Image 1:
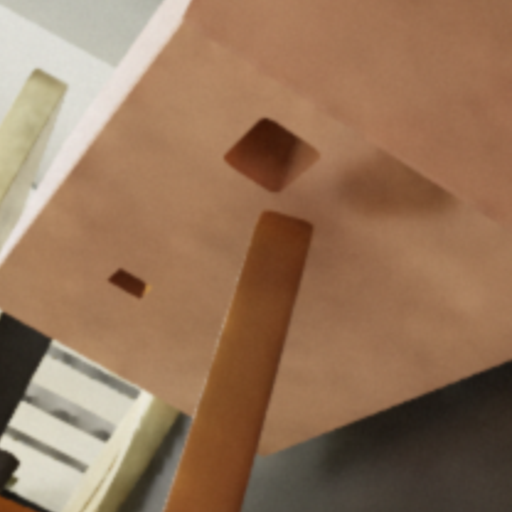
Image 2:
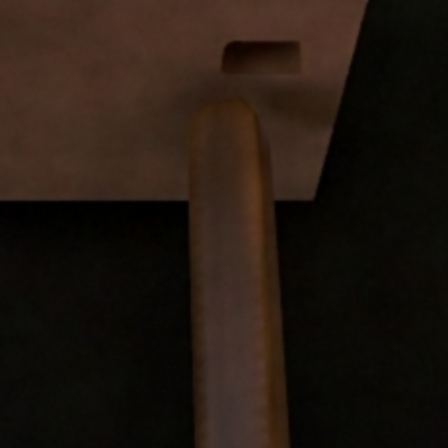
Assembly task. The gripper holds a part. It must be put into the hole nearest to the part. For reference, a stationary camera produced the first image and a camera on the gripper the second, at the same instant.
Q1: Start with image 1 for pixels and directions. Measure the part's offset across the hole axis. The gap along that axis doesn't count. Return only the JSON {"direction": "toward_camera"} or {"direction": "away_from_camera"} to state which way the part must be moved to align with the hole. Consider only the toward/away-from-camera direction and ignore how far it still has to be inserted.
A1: {"direction": "toward_camera"}

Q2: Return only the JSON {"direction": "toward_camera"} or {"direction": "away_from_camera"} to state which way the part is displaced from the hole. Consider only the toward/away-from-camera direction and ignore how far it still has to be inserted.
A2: {"direction": "away_from_camera"}

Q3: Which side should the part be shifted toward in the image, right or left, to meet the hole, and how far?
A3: Left, 4.7 mm

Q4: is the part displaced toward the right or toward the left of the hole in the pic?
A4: toward the right

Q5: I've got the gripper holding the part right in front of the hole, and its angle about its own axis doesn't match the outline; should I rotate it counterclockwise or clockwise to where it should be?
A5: Rotate it 23° clockwise.

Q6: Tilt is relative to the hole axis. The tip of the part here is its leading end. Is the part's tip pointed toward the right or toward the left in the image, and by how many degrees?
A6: Toward the left, 5°
